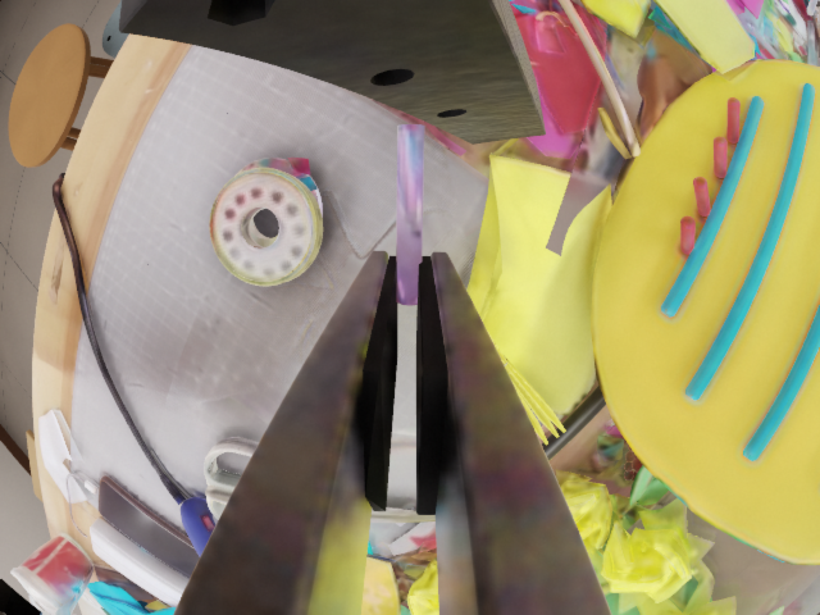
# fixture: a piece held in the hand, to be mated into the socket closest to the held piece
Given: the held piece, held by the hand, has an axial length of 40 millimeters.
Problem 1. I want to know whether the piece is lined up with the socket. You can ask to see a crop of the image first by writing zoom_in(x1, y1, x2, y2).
zoom_in(260, 20, 510, 270)
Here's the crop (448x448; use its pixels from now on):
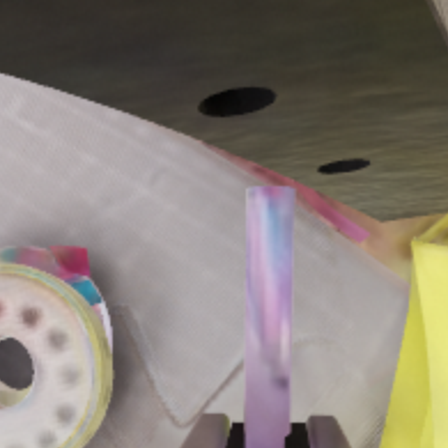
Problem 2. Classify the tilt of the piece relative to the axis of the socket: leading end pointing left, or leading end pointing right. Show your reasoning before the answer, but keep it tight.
Leading end at (270, 187)
30 mm back along its center line: (267, 426)
If it were straight, that would be at (305, 427)
The difference has a component of 37.7 px left
At about 7.99 px/mm, that's 37.7 / 7.99 = 4.7 mm
Its back end leans asin(4.7 / 30) = 9° that way, so its leading end points right
Answer: Right
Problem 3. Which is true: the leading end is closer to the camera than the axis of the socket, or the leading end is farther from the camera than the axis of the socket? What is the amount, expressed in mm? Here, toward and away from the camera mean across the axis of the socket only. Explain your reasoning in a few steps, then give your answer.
Leading end at (270, 187), socket at (237, 102)
Gap along the axis ≈ 10.3 mm
Pushed straight in, it lands at (258, 111)
Its miss has a component of 12.1 px farther from the camera
Scale that way ≈ 2.75 px/mm
Offset = 12.1 / 2.75 = 4.4 mm
Answer: Farther, 4.4 mm
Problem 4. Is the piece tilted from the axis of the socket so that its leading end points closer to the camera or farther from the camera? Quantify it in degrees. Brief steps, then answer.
If it were straight, the piece would be seen about 77° from end-on
It's seen about 82° from end-on
Its back end leans 82 - 77 = 5° farther from the camera, so its leading end points closer to the camera
Answer: Closer, 5°
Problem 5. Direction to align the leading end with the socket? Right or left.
Left
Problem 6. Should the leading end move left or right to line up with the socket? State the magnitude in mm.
Left, 2.4 mm
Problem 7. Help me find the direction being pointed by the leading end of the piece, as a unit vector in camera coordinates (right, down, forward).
[0.01, -0.94, -0.34]
